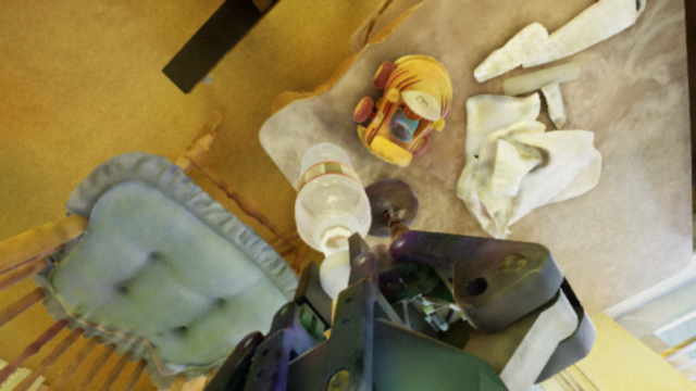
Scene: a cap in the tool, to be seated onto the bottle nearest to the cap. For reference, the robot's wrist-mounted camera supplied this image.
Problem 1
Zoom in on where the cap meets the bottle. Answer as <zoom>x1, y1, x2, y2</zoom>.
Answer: <zoom>310, 200, 420, 310</zoom>
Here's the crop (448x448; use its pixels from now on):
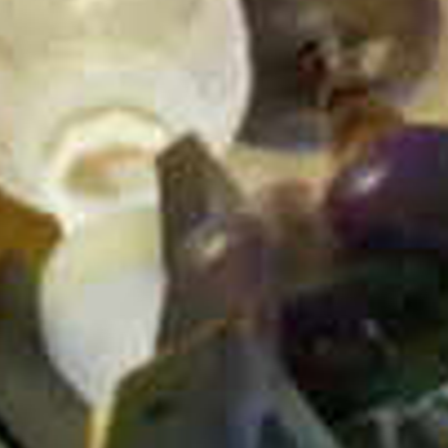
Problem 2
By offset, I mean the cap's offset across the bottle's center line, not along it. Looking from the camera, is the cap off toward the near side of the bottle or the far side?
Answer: Near side
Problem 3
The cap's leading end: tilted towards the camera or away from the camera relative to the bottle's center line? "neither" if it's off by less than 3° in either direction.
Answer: neither
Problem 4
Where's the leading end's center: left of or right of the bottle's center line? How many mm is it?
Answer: right, 1 mm
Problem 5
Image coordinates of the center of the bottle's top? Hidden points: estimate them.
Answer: (116, 192)
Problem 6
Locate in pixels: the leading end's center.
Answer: (138, 288)
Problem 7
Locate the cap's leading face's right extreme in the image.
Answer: (236, 270)
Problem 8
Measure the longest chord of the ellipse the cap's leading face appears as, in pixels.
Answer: 199 px
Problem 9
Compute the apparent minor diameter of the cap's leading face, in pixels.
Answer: 160 px
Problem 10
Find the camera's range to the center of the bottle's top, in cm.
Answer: 19.1 cm
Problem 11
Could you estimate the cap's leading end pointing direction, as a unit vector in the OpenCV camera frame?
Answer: [-0.13, -0.39, 0.91]
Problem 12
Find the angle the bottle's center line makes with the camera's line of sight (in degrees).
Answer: 34°
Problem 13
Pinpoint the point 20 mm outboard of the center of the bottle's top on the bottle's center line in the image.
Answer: (128, 267)
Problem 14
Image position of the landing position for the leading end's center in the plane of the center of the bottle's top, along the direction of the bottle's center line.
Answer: (119, 173)
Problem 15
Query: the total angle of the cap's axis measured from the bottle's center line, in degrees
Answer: 1°
